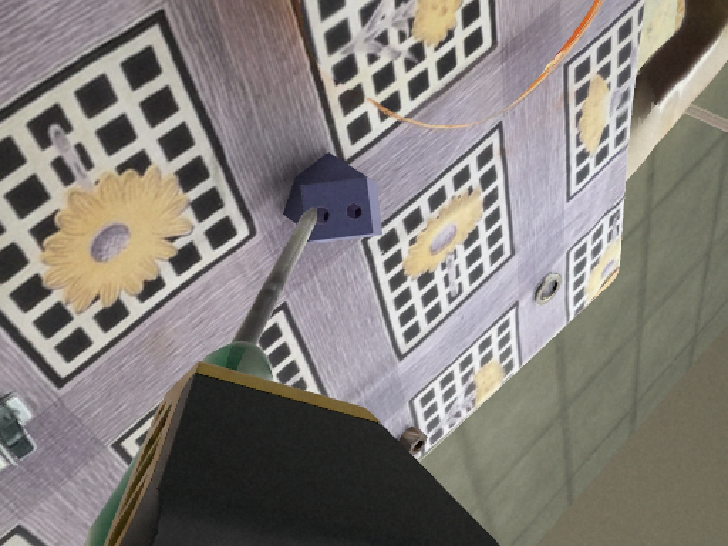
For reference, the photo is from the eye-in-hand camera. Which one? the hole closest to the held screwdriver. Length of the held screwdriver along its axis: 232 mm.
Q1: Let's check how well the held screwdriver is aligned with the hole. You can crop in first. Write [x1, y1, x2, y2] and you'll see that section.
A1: [230, 130, 380, 280]
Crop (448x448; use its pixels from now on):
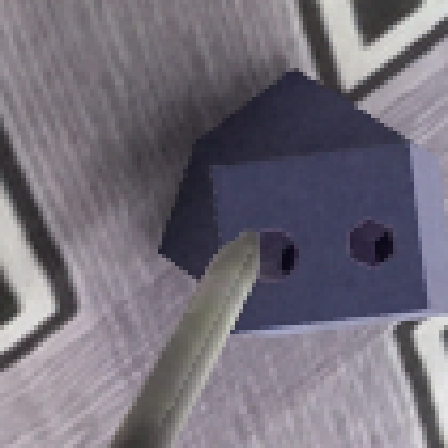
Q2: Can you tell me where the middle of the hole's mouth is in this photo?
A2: (272, 255)
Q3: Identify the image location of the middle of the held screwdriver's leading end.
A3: (250, 239)
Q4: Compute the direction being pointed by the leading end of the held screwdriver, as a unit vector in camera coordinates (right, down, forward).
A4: [0.07, -0.32, 0.95]
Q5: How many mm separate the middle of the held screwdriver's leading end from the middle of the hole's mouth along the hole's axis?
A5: Hard to tell from nearly end-on: about 15 to 55 mm. A look from the side would help.
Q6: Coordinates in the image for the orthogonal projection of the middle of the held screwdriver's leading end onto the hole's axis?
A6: (235, 248)
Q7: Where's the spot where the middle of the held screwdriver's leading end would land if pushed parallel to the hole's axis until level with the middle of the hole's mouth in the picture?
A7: (286, 247)
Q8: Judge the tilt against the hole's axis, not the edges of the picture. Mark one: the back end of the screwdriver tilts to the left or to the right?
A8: right
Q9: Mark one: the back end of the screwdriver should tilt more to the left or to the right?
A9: left
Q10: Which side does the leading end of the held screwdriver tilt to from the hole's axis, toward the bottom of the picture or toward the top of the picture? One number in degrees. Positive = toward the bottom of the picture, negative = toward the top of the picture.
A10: -16.9
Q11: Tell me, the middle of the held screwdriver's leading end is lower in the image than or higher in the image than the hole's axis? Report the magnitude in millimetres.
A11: 1 mm higher
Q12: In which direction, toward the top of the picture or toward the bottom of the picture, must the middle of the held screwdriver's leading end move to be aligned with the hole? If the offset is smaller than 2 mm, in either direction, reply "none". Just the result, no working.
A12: none
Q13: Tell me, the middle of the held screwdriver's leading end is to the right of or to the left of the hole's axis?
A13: Right
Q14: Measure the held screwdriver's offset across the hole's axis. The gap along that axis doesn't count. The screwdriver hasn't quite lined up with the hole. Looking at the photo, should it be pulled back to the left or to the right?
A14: It should be pulled back to the left.
